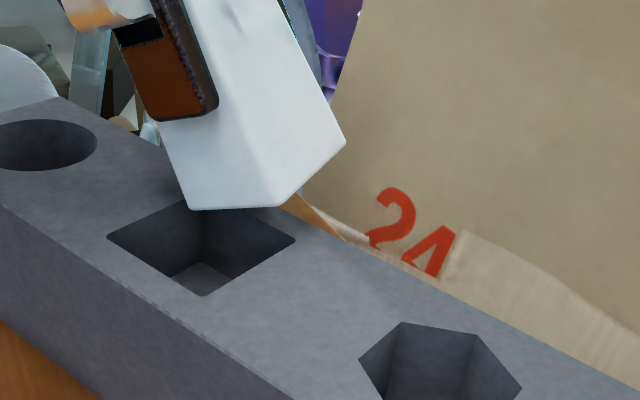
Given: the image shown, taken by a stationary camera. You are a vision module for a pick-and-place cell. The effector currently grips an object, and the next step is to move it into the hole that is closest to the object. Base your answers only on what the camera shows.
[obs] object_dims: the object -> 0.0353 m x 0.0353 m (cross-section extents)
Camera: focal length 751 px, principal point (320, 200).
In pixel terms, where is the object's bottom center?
(269, 177)
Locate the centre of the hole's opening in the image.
(202, 238)
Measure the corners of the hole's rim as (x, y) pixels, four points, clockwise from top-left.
(103, 236), (203, 190), (298, 240), (202, 298)
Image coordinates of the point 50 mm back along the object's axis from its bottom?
(195, 10)
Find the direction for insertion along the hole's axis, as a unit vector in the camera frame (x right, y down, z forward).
[-0.11, 0.86, 0.50]
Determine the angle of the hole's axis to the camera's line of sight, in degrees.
56 degrees
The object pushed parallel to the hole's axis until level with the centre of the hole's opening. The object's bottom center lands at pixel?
(266, 213)
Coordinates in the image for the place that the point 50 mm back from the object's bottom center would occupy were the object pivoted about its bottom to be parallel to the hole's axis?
(284, 3)
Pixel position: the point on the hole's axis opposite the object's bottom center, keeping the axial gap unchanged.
(204, 200)
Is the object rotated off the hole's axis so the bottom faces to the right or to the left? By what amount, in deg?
right, 26 degrees
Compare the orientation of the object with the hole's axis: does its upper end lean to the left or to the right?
left
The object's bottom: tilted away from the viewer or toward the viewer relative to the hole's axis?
toward
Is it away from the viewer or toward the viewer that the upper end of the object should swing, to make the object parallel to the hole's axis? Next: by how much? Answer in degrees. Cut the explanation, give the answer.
toward, 8 degrees
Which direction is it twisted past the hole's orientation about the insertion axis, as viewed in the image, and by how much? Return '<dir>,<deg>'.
counterclockwise,5
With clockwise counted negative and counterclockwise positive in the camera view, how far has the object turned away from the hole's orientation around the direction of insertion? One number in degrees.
+5°
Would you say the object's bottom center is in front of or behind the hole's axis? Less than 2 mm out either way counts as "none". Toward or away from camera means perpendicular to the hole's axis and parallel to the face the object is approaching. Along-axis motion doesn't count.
behind
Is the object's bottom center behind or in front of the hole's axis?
behind
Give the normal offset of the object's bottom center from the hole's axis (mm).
22.8 mm
